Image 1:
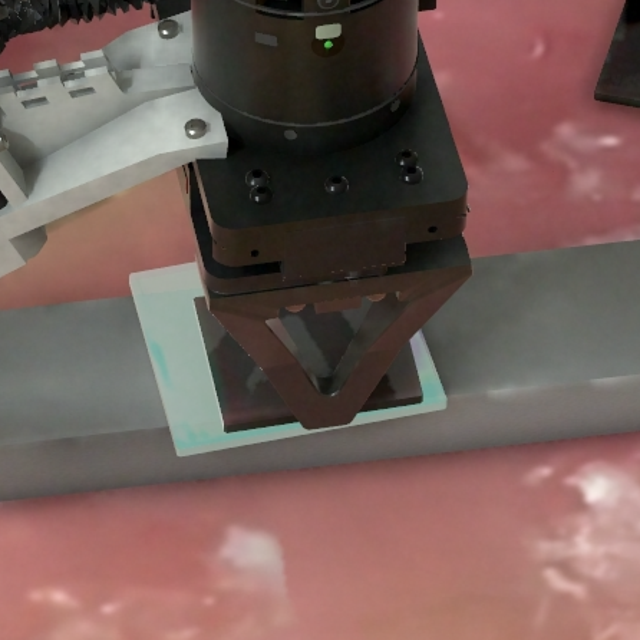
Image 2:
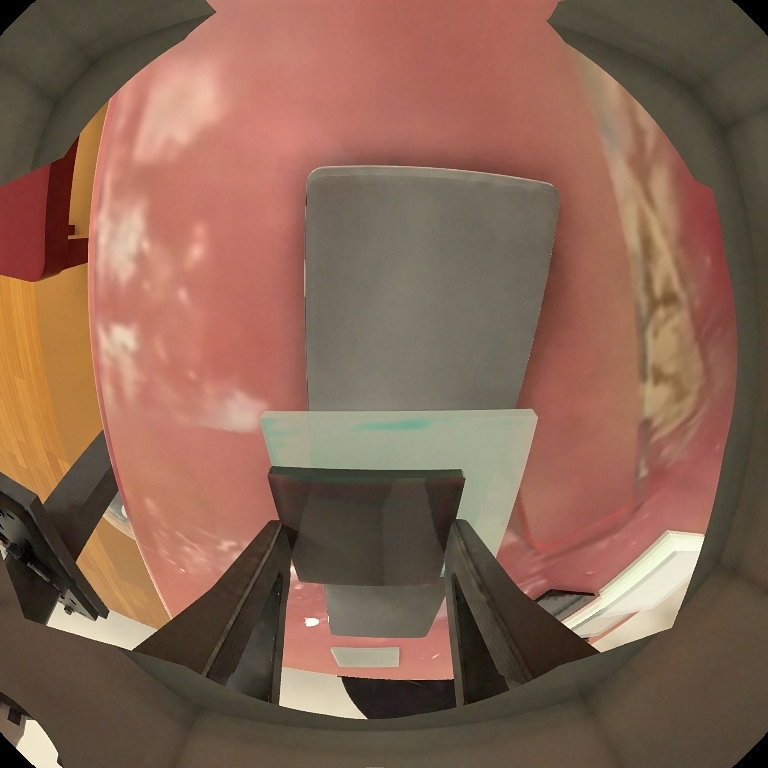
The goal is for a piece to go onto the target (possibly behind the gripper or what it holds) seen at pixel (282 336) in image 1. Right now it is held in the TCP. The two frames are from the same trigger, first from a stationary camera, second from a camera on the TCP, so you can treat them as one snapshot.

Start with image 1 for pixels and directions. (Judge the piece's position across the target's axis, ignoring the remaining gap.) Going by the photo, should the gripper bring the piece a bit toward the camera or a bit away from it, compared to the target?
A bit away from the camera, 9 mm.
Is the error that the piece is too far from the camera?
No
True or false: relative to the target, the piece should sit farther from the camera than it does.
True
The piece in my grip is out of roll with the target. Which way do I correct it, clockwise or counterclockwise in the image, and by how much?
Counterclockwise, by 2°.
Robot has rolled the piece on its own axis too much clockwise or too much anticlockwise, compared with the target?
clockwise
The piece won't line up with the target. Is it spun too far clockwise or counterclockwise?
It's spun 2° too far clockwise.
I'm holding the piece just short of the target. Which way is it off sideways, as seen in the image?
Right.
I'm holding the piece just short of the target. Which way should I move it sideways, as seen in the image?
Left.
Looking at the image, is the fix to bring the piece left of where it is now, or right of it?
The fix is to bring it left.
